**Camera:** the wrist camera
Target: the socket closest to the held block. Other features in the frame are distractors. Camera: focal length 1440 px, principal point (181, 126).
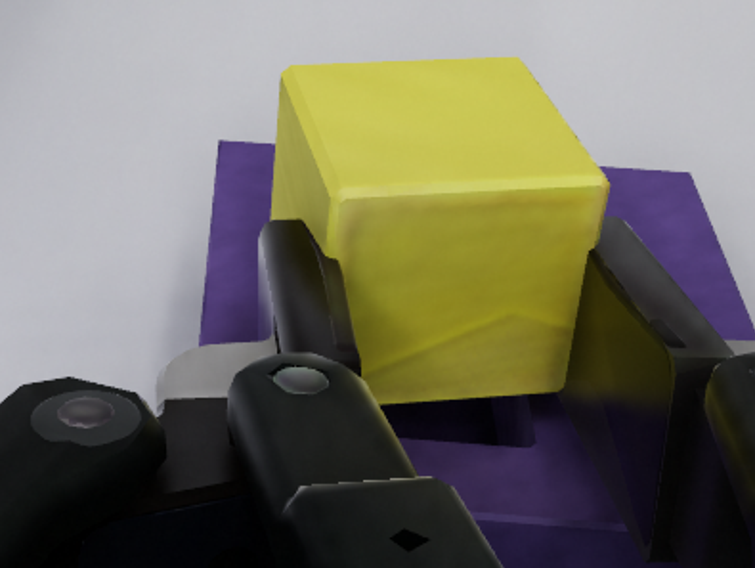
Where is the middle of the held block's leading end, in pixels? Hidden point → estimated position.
(408, 328)
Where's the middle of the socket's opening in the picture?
(391, 354)
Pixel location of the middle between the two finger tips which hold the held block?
(436, 293)
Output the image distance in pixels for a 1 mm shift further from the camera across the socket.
5.2
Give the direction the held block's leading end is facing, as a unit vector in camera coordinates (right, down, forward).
[-0.03, 0.86, 0.51]
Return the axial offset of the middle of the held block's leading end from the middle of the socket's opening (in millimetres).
4.6
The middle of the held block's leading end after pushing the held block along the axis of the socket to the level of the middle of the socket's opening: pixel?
(404, 357)
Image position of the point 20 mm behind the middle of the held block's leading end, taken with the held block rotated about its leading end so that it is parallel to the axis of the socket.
(429, 193)
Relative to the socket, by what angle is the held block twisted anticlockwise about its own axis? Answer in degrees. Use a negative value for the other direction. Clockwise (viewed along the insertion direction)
12
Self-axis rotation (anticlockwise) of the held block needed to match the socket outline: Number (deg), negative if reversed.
-12
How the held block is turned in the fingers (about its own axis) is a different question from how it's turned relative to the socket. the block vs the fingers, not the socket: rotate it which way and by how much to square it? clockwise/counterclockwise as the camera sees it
clockwise, 7°
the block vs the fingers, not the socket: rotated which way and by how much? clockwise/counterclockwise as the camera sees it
counterclockwise, 7°
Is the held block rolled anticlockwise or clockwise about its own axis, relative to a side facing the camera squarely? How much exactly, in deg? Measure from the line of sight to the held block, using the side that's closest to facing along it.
21° anticlockwise
